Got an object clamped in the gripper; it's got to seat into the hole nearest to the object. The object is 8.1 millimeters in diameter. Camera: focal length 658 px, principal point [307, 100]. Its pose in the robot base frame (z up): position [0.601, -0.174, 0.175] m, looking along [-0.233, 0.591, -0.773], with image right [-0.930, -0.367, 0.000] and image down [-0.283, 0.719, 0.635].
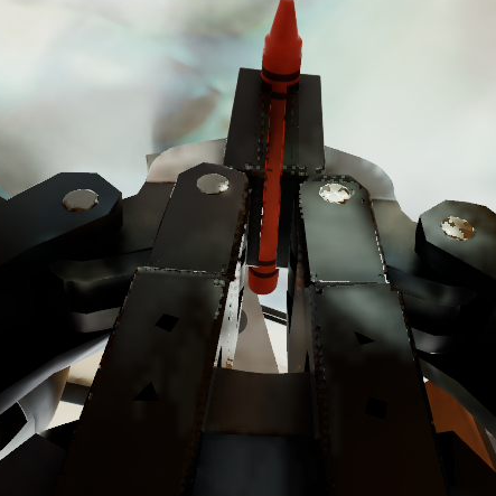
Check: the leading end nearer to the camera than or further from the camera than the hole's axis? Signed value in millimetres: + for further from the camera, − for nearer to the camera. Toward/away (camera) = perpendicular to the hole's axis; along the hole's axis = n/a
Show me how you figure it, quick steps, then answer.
Leading end at [262, 284], hole at [230, 320]
Gap along the axis ≈ 18.0 mm
Pushed straight in, it lands at [259, 322]
Its miss has a component of 0.7 px nearer to the camera
Scale that way ≈ 3.2 px/mm
Offset = 0.7 / 3.2 = 0.2 mm
Answer: -0.2
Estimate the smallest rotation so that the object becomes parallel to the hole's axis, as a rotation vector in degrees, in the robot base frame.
[-6, -2, 0]
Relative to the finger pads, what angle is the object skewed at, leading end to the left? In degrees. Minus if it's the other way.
0
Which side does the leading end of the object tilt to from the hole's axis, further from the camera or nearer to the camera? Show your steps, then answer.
If it were straight, the object would be seen about 35° from end-on
It's seen about 41° from end-on
Its tail end leans 41 - 35 = 6° further from the camera, so its leading end points nearer to the camera
Answer: nearer
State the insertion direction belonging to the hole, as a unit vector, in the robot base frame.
[-0.28, 0.96, 0.00]
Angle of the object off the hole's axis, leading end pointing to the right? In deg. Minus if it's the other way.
0
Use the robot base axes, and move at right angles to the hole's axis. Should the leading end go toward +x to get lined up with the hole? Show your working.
Move to the right ≈ -8.1 mm, along [-0.96, -0.28, -0.02]
Move further from the camera ≈ 0.2 mm, along [0.02, 0.01, -1.00]
x: -8.1 × -0.96 + 0.2 × 0.02 = 7.8 mm
Answer: yes
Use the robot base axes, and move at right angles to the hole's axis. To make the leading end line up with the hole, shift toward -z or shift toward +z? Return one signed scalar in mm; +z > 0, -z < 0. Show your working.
Move to the right ≈ -8.1 mm, along [-0.96, -0.28, -0.02]
Move further from the camera ≈ 0.2 mm, along [0.02, 0.01, -1.00]
z: -8.1 × -0.02 + 0.2 × -1.0 = 0.0 mm
Answer: 0.0
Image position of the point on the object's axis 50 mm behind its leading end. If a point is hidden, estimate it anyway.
[275, 131]
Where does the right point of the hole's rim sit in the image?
[247, 321]
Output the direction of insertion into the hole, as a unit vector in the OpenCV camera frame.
[-0.10, 0.77, 0.63]
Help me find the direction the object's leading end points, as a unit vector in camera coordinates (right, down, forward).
[-0.10, 0.83, 0.55]
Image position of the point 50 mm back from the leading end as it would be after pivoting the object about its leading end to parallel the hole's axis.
[274, 146]
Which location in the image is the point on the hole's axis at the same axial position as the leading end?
[231, 282]
